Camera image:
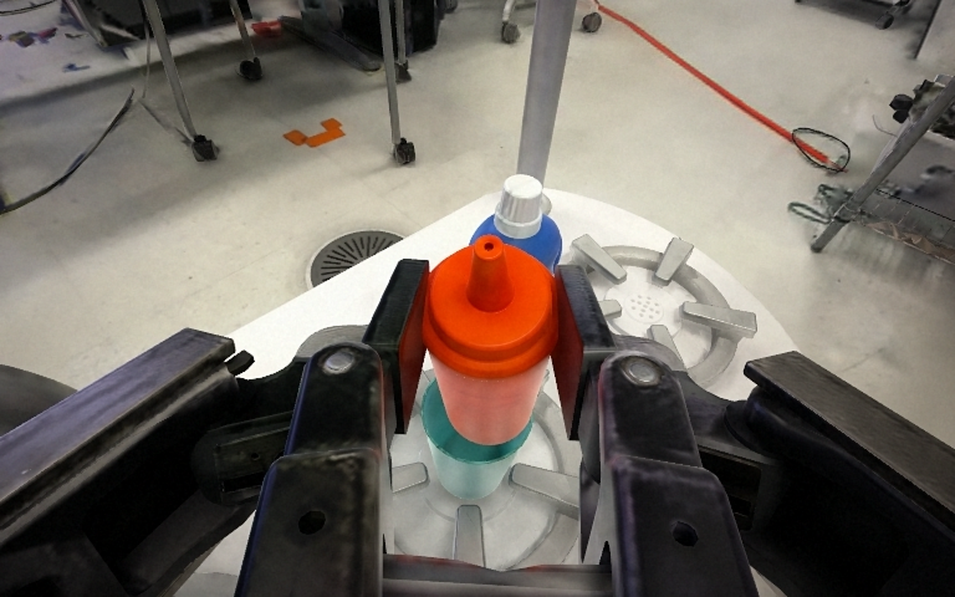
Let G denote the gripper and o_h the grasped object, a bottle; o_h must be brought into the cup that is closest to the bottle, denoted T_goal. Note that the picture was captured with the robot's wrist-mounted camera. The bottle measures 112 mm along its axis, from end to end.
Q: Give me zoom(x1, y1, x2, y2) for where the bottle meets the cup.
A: zoom(270, 110, 750, 590)
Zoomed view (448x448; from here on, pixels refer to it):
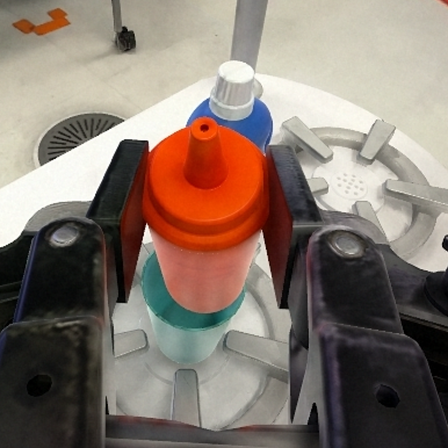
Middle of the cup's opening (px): (193, 278)
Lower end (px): (204, 271)
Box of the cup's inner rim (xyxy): [144, 236, 243, 328]
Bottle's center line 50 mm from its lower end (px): (205, 231)
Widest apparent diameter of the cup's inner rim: 100 px
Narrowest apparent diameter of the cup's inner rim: 91 px
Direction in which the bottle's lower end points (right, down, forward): [0.02, 0.46, 0.89]
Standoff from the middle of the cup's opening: 15.5 mm
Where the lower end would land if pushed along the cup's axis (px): (202, 287)

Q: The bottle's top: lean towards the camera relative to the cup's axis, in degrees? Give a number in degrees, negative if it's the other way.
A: 13

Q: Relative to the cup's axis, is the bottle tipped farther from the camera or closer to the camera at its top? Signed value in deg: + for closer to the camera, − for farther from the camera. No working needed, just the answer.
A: 13

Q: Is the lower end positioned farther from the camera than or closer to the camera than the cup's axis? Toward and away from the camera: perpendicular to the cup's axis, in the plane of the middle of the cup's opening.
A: Closer

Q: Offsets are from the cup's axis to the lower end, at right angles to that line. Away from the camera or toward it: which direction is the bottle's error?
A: Toward the camera.

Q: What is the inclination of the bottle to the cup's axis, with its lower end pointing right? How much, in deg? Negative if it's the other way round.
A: 2

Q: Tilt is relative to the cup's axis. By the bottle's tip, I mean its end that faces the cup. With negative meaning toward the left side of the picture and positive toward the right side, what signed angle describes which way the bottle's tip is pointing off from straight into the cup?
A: +2°
